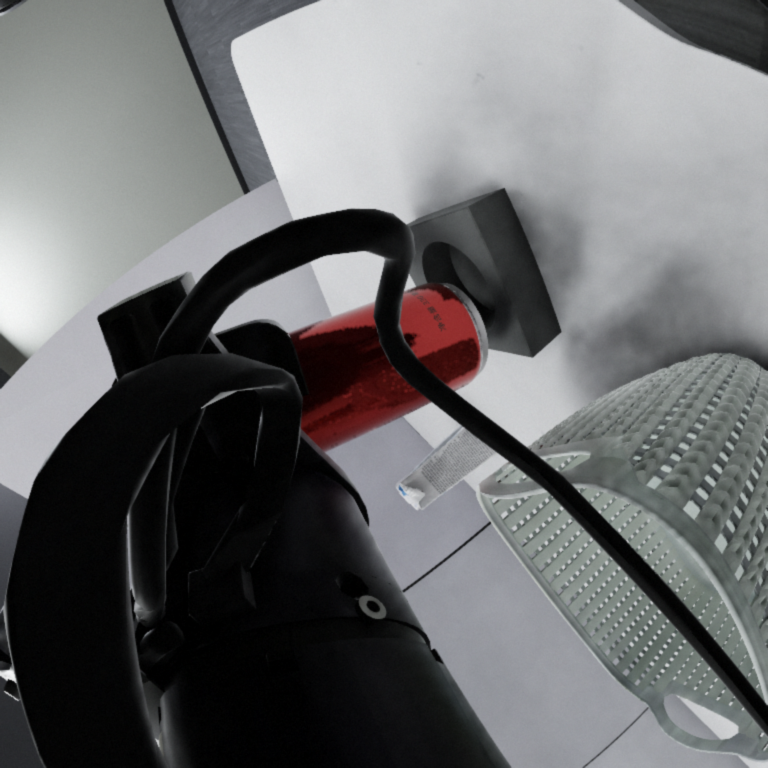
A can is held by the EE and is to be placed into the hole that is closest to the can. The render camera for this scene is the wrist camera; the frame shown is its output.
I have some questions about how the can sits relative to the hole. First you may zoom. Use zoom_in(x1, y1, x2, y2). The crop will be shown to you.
zoom_in(250, 120, 620, 490)
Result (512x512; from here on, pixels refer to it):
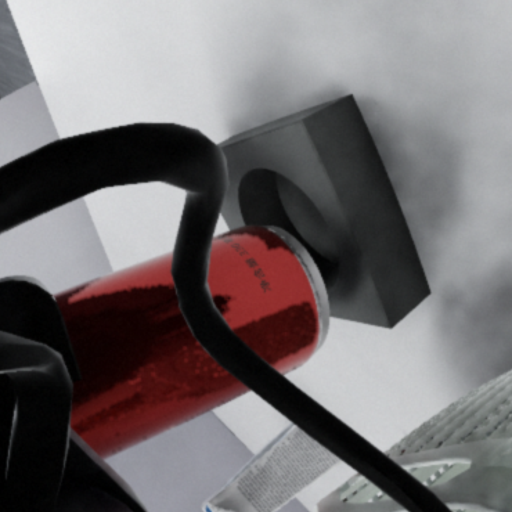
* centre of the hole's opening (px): (285, 232)
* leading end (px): (286, 290)
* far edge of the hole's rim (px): (261, 253)
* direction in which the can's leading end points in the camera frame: [0.87, -0.38, 0.31]
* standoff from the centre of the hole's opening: 21.1 mm
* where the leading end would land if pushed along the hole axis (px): (323, 263)
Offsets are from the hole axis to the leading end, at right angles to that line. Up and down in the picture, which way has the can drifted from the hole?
Down
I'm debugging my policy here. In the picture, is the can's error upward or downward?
Downward
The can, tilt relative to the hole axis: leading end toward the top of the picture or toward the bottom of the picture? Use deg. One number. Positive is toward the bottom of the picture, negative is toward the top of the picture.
12
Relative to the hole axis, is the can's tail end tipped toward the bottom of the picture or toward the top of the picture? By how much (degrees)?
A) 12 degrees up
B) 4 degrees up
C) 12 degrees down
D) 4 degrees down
A
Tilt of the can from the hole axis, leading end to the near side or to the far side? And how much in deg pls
far side, 5 degrees
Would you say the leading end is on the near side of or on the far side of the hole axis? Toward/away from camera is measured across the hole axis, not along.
near side
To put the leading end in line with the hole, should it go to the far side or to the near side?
far side
